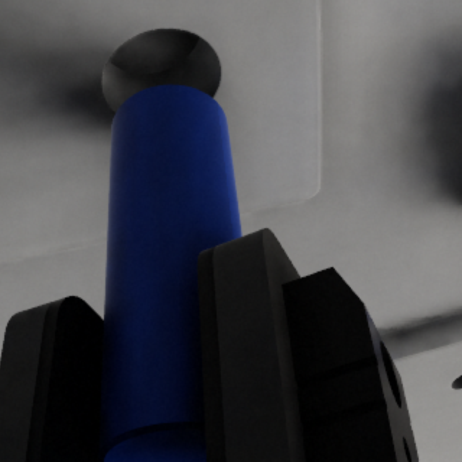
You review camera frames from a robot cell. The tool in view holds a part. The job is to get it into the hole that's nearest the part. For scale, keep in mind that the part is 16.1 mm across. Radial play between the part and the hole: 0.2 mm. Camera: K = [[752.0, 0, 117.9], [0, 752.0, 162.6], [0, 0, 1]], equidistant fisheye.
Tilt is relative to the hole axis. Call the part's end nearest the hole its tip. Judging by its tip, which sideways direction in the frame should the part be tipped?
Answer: Left
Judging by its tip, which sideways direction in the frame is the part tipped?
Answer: Right
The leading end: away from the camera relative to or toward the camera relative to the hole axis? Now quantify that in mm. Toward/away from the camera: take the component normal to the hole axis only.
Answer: Away, 4.1 mm
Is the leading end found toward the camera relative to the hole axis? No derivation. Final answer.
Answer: No
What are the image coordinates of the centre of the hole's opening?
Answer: (162, 80)
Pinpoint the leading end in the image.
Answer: (169, 128)
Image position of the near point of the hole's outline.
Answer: (149, 31)
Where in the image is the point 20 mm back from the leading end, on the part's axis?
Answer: (174, 237)
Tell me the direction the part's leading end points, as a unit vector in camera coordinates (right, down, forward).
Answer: [0.02, -0.69, 0.73]
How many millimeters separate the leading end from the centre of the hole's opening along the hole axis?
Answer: 5.8 mm
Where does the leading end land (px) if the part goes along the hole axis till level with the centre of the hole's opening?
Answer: (163, 103)
